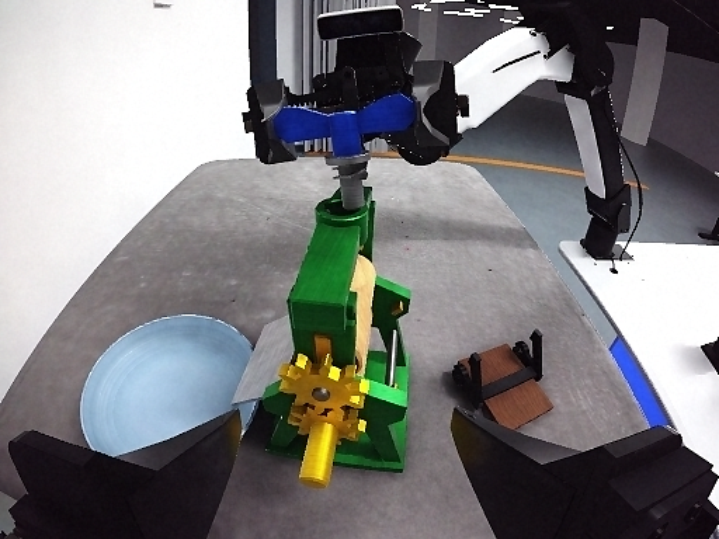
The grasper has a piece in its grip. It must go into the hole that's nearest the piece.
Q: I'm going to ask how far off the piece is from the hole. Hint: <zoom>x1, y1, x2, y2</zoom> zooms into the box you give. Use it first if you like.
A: <zoom>290, 90, 440, 240</zoom>
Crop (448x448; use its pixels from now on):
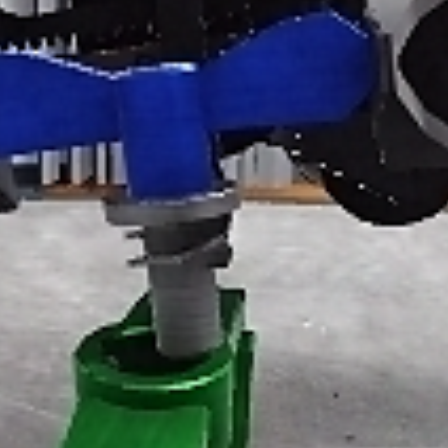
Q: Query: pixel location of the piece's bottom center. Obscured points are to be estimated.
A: (191, 351)
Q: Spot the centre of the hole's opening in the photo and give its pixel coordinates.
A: (154, 350)
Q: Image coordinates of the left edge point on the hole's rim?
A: (99, 350)
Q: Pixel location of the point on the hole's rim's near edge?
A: (153, 375)
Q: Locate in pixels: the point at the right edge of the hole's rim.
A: (208, 351)
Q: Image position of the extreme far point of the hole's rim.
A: (155, 328)
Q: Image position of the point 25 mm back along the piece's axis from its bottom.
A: (174, 219)
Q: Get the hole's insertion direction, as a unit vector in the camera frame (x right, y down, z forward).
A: [-0.03, 0.81, 0.59]
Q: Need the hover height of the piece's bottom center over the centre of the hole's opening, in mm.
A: 1.3
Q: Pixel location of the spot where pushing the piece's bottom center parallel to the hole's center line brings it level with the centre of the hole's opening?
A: (190, 358)
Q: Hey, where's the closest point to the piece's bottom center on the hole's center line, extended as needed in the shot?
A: (154, 344)
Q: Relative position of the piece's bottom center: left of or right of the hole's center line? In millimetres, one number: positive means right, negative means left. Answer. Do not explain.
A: 6.8
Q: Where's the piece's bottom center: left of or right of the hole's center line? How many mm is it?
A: 6.8 mm right
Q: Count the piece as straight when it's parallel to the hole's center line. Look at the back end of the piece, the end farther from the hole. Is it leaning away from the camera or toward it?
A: Away
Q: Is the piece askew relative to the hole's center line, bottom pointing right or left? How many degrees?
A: 8° right
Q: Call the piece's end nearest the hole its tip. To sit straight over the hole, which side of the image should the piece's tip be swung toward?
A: Left
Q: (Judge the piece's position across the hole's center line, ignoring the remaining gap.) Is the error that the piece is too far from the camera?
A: No
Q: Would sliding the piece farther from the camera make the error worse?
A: No
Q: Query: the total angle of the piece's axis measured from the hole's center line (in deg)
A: 11
